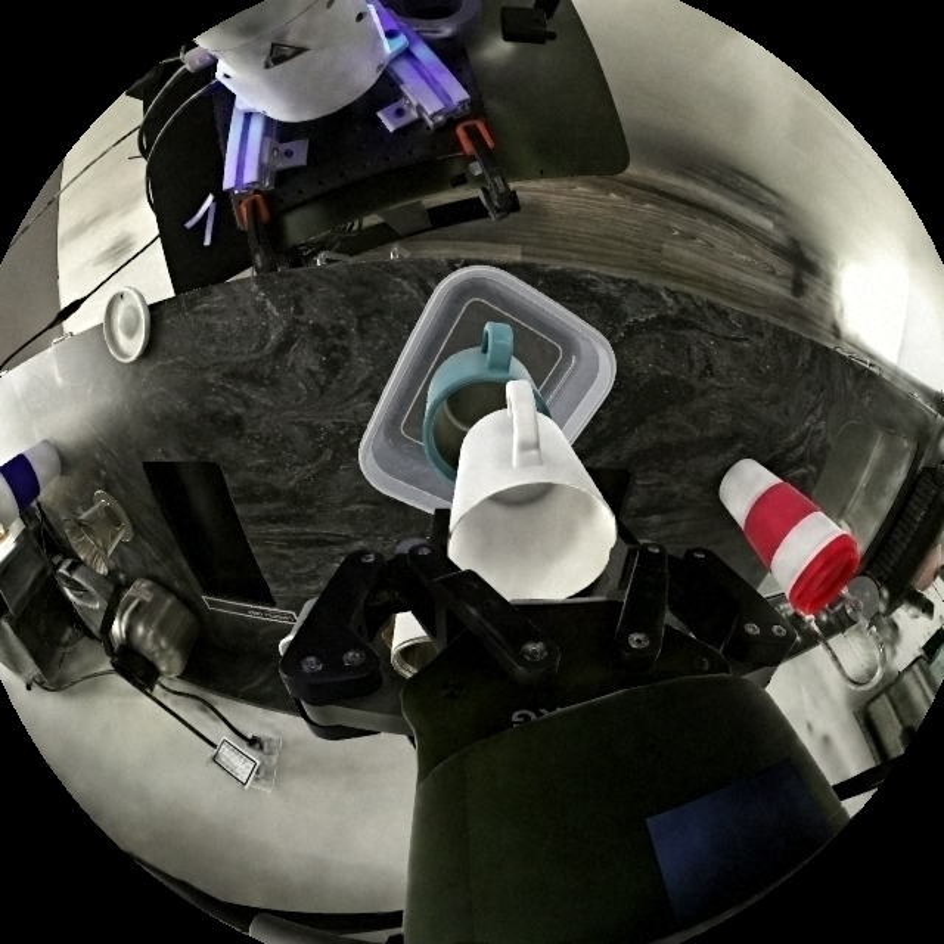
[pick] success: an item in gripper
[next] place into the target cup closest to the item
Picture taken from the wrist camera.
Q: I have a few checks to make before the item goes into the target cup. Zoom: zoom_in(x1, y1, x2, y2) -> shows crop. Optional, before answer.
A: zoom_in(370, 280, 680, 590)
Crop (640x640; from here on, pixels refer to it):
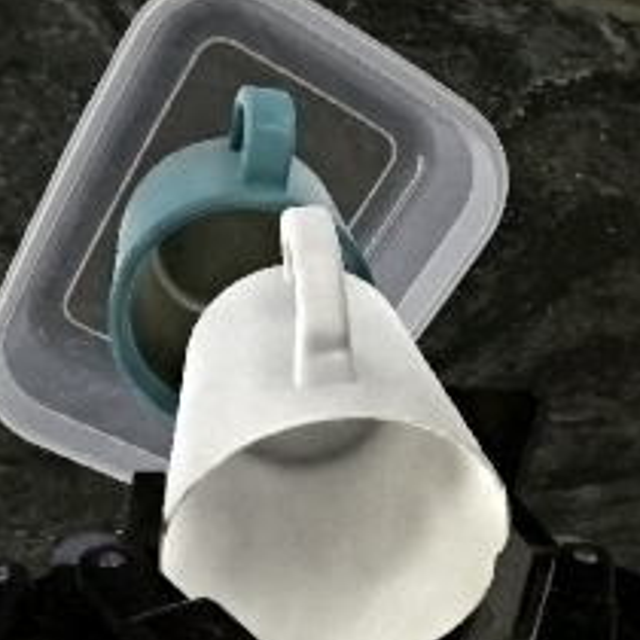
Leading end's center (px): (297, 367)
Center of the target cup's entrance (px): (244, 326)
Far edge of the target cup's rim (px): (269, 428)
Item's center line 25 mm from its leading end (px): (307, 412)
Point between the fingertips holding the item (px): (316, 497)
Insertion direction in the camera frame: [-0.03, -0.51, 0.86]
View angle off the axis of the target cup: 26 deg
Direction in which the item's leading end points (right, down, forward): [0.00, -0.51, 0.86]
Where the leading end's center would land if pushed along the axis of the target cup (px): (292, 351)
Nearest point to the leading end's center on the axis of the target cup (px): (247, 341)
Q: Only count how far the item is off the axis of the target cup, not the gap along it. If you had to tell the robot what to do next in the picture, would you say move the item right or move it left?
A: I'd say move it left.
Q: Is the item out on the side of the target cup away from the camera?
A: Yes
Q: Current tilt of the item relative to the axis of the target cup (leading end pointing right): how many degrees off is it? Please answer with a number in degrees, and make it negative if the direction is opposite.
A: 2
